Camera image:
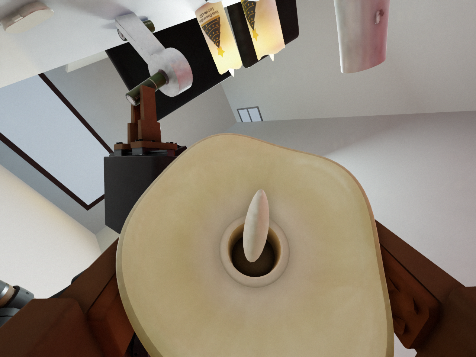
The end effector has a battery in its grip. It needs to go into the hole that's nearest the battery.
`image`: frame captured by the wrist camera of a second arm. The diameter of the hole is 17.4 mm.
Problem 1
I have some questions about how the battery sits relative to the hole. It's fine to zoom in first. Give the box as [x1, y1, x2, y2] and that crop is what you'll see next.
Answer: [100, 40, 200, 140]
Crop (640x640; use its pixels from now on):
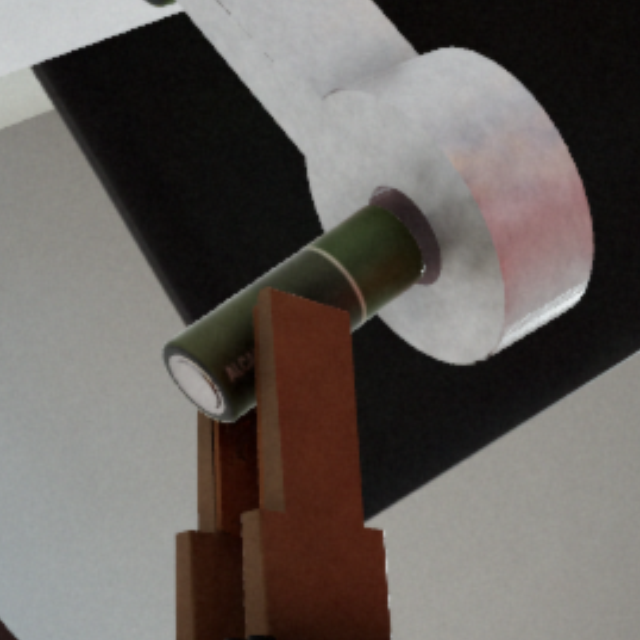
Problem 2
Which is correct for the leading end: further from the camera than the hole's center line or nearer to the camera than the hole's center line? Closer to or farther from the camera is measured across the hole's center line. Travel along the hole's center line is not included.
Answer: nearer
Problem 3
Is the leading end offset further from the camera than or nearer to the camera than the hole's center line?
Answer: nearer
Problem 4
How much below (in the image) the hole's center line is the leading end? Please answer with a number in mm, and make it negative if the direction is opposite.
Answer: -0.1
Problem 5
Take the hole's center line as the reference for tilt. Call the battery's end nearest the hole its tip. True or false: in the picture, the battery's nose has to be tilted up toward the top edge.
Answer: False
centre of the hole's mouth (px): [405, 236]
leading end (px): [398, 239]
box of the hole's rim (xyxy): [368, 185, 441, 285]
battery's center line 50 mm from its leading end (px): [197, 385]
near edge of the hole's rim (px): [430, 224]
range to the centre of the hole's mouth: 27.3 cm
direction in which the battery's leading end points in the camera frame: [0.47, -0.74, 0.48]
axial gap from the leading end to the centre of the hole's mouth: 3.5 mm
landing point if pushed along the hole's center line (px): [412, 232]
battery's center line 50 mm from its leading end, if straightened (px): [172, 352]
